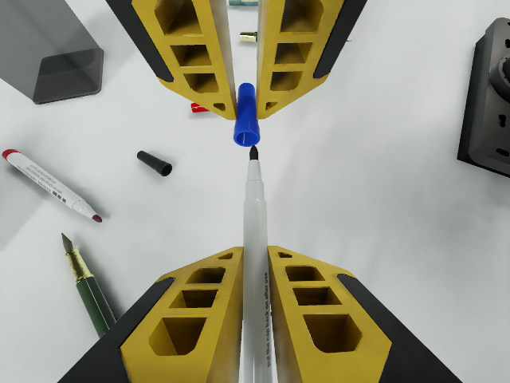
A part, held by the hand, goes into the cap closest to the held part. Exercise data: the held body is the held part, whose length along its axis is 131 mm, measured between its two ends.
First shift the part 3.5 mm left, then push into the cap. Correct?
Not yet. Tilt the part's back end 12 degrees to the near side, pivoting on its leading end. Then make that move, and slide it straight in.
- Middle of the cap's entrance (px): [246, 139]
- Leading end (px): [253, 145]
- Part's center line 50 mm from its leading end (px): [255, 246]
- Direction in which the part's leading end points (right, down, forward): [-0.02, -0.98, 0.19]
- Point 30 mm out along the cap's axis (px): [247, 193]
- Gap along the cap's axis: 2.8 mm
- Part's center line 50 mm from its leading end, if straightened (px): [255, 245]
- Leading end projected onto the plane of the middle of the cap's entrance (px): [253, 140]
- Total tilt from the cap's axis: 12 degrees
